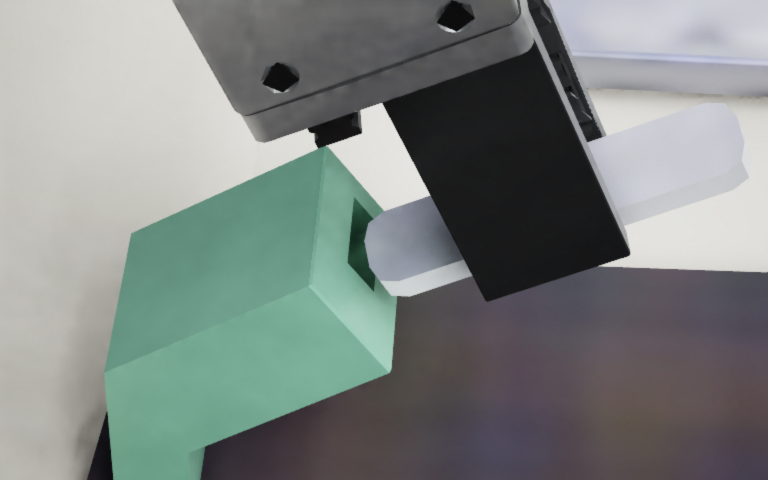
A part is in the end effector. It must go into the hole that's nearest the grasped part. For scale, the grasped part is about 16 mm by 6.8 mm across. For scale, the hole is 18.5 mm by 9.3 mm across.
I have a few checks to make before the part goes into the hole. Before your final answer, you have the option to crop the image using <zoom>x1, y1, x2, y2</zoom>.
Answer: <zoom>240, 160, 530, 450</zoom>
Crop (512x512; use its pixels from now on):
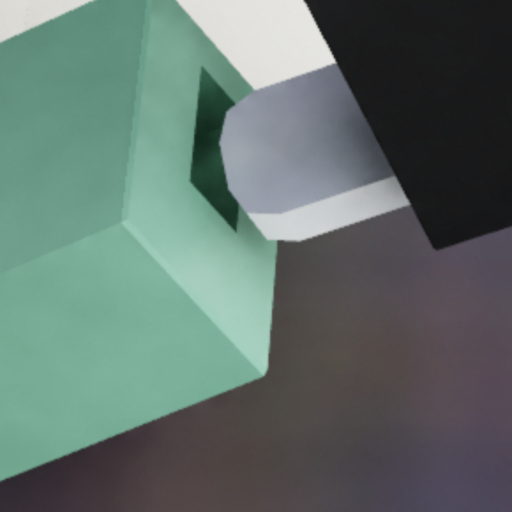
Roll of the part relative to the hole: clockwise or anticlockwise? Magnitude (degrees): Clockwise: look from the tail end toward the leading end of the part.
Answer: 19° anticlockwise
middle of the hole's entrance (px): (218, 148)
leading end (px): (234, 179)
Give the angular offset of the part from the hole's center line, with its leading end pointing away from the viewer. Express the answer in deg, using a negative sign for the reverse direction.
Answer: -13
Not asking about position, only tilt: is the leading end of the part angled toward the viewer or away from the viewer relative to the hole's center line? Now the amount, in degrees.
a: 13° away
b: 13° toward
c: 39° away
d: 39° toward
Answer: b
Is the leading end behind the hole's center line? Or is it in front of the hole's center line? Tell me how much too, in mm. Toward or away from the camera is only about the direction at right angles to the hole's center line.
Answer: 5 mm in front
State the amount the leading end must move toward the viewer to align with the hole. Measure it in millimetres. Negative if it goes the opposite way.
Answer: -5
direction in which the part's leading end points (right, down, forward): [-0.93, 0.31, 0.21]
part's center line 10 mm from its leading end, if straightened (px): (311, 147)
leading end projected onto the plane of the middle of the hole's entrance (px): (213, 188)
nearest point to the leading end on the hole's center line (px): (239, 139)
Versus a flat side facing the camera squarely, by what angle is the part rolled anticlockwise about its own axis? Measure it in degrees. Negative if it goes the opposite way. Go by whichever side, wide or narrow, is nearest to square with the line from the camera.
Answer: -31
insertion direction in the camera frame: [-0.83, 0.36, 0.42]
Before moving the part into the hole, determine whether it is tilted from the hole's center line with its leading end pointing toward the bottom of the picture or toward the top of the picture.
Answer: up
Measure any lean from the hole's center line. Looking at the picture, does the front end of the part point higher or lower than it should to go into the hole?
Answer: higher
